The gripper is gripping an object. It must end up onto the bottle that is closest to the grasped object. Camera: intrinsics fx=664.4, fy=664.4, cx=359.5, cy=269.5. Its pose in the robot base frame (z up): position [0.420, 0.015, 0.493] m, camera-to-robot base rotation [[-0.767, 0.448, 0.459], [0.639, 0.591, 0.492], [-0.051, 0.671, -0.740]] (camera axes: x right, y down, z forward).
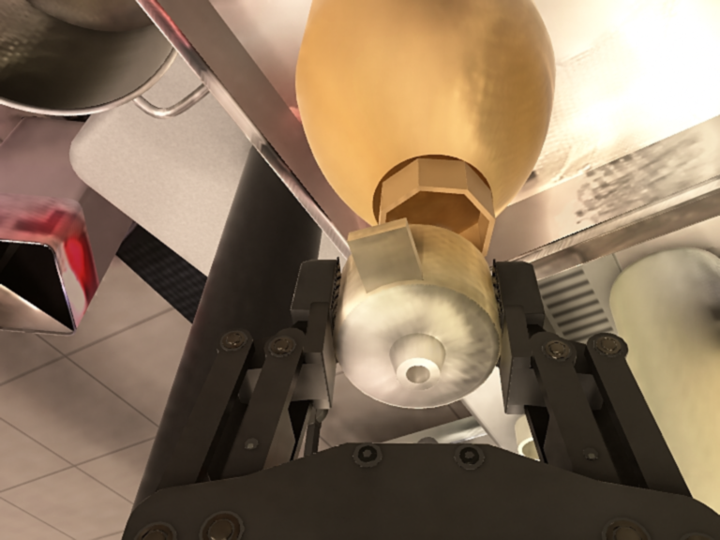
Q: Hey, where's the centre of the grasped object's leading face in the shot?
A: (415, 287)
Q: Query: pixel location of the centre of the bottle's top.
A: (435, 233)
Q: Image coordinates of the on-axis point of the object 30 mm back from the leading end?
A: (418, 373)
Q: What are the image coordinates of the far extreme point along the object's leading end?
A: (418, 345)
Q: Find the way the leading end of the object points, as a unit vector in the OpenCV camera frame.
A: [0.05, -0.57, 0.82]
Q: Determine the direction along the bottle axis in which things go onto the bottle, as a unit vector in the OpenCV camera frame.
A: [0.05, -0.67, 0.74]
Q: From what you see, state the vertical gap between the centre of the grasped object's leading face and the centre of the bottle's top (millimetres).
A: 18.1 mm
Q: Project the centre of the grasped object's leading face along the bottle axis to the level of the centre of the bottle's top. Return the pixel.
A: (414, 240)
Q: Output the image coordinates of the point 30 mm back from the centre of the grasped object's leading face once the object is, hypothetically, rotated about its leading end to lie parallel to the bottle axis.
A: (416, 386)
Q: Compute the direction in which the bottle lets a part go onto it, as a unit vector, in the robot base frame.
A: [0.00, 0.00, -1.00]
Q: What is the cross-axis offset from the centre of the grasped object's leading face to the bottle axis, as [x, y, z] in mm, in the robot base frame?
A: [-5.5, 1.5, 0.0]
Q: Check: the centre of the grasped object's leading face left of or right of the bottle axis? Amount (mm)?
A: left, 5.4 mm
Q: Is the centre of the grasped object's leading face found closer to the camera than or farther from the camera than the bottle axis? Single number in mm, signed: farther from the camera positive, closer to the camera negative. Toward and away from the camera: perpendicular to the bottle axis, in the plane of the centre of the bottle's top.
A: +1.9
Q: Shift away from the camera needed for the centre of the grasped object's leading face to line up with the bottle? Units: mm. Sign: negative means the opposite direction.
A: -1.9
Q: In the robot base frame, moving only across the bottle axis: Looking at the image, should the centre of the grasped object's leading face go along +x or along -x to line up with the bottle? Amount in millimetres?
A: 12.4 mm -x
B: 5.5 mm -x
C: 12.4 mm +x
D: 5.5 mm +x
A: B
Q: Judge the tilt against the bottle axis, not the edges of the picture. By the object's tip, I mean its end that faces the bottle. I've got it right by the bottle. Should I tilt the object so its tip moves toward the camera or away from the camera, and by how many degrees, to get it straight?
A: Tip toward the camera, 8°
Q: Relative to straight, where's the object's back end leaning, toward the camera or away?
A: It's leaning toward the camera.
